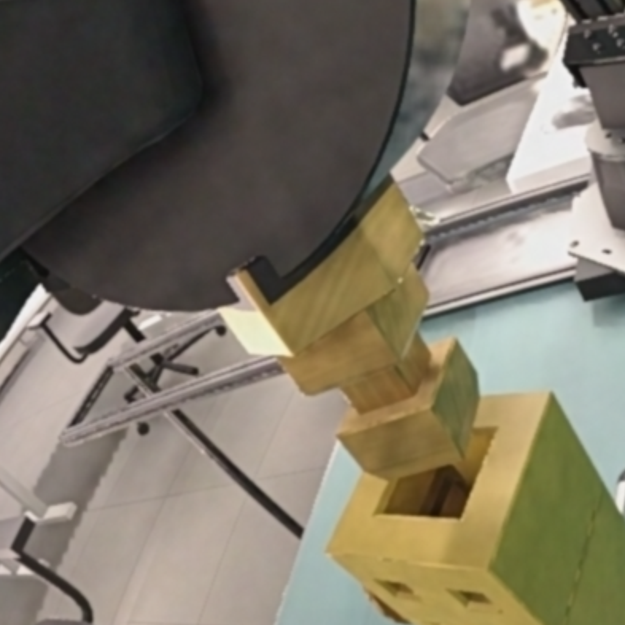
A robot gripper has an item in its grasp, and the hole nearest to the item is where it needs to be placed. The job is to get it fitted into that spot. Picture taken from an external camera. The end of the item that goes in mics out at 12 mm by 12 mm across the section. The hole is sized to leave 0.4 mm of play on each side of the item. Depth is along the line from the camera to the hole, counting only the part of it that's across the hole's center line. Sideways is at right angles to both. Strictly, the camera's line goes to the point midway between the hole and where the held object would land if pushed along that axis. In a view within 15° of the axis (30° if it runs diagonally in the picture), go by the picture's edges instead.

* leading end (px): [434, 440]
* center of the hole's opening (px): [434, 471]
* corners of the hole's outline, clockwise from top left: [414, 432], [494, 429], [459, 517], [376, 512]
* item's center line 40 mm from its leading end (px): [226, 114]
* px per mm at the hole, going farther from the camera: 5.1
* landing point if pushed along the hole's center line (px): [472, 487]
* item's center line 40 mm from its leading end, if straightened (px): [211, 126]
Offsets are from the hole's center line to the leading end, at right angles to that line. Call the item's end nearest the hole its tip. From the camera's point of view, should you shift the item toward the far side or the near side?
The far side
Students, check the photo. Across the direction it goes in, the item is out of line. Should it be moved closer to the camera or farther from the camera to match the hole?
Farther
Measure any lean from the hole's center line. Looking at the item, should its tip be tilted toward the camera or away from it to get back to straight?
away
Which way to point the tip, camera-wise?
Away from the camera.
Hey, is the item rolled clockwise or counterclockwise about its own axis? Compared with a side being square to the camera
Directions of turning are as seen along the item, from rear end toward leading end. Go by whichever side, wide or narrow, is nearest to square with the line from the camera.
clockwise
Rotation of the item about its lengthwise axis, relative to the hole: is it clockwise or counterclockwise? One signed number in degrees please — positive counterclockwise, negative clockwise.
15
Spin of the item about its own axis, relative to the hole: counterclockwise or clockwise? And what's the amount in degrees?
counterclockwise, 15°
